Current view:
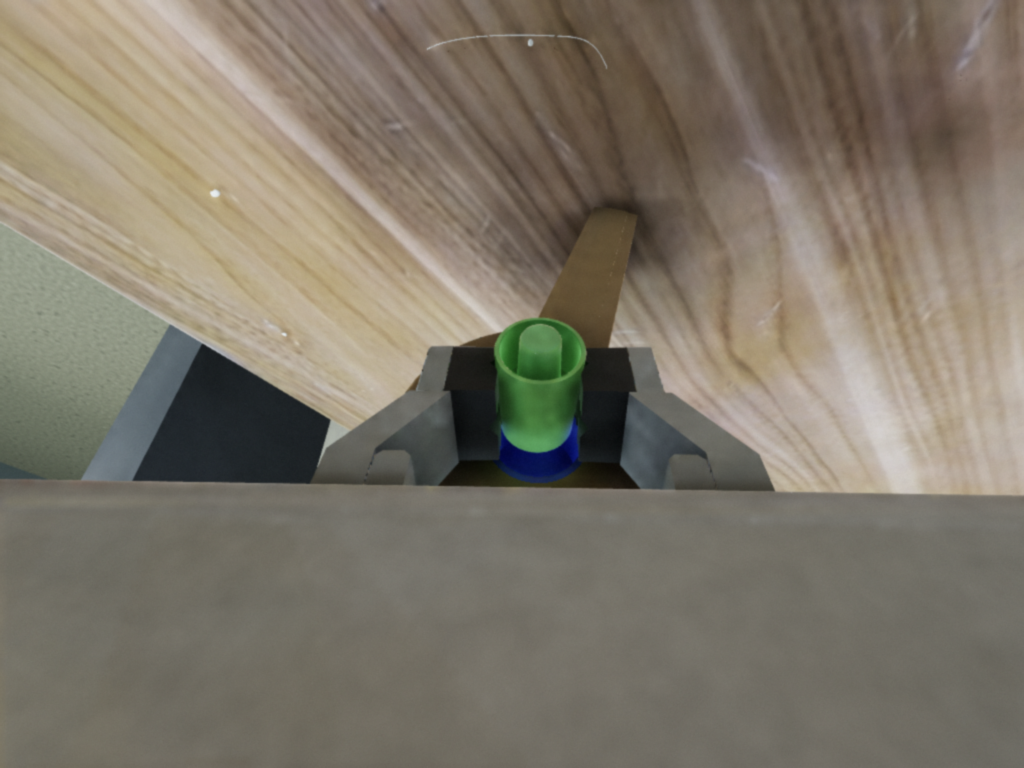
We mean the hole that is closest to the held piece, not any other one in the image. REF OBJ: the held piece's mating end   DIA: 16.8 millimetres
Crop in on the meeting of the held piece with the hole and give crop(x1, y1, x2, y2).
crop(420, 300, 620, 500)
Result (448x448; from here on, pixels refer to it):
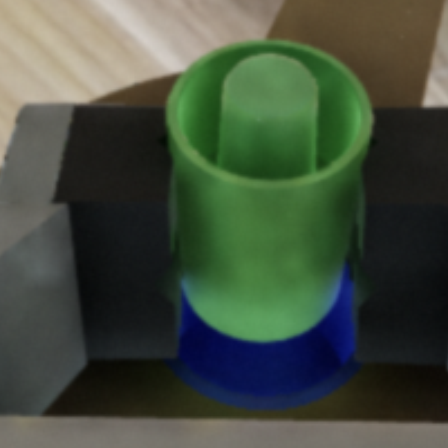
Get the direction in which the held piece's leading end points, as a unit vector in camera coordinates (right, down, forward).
[0.00, 0.64, 0.77]
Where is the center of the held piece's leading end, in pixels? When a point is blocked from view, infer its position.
(260,275)
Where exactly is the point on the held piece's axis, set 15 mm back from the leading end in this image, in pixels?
(265,177)
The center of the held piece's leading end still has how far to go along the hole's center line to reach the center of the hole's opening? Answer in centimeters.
0.14 cm
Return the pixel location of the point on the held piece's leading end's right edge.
(340,282)
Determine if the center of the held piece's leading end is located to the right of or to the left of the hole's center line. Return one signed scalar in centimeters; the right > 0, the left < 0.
-0.04
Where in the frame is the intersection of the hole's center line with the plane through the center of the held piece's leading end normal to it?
(262,296)
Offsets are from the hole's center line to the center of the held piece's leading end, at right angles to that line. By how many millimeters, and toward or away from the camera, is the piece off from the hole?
2.4 mm away from the camera.
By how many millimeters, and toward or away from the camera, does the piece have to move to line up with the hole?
2.4 mm toward the camera.
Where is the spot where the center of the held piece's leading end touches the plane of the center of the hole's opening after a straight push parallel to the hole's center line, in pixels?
(260,283)
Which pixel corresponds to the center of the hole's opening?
(262,304)
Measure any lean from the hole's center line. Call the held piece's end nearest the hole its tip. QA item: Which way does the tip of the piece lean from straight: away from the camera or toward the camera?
The tip leans 2° toward the camera.
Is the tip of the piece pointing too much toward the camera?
Yes
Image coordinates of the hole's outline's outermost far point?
(269,222)
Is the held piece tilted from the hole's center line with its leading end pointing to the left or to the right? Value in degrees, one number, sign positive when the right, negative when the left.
1
